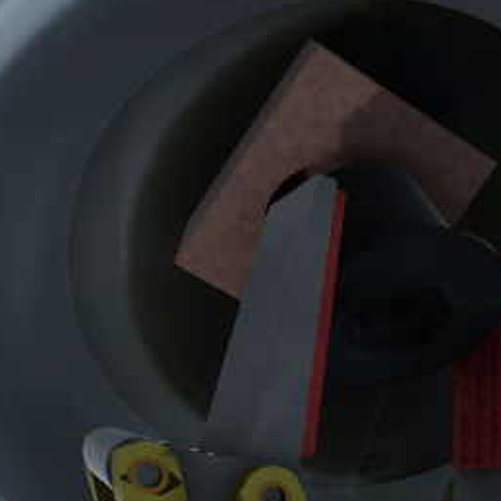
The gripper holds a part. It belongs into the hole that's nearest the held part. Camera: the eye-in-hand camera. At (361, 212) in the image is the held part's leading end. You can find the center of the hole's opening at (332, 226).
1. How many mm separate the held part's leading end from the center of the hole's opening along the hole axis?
7 mm

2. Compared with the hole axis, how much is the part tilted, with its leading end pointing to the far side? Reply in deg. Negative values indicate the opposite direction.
-15

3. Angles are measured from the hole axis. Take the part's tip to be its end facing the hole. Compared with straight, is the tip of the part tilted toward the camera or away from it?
The tip is tilted 15° toward the camera.

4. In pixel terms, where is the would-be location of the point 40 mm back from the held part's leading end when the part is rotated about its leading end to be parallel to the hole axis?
(393, 274)

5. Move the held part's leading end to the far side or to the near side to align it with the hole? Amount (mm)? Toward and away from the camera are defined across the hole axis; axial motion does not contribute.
Far side, 4 mm

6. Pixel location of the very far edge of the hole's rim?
(356, 281)

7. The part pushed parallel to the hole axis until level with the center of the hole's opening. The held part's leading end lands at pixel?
(357, 204)

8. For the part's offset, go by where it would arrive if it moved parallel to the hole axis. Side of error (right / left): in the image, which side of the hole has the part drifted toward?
Right

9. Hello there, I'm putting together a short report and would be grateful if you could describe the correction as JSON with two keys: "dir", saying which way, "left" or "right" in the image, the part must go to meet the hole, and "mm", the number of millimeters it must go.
{"dir": "left", "mm": 10}
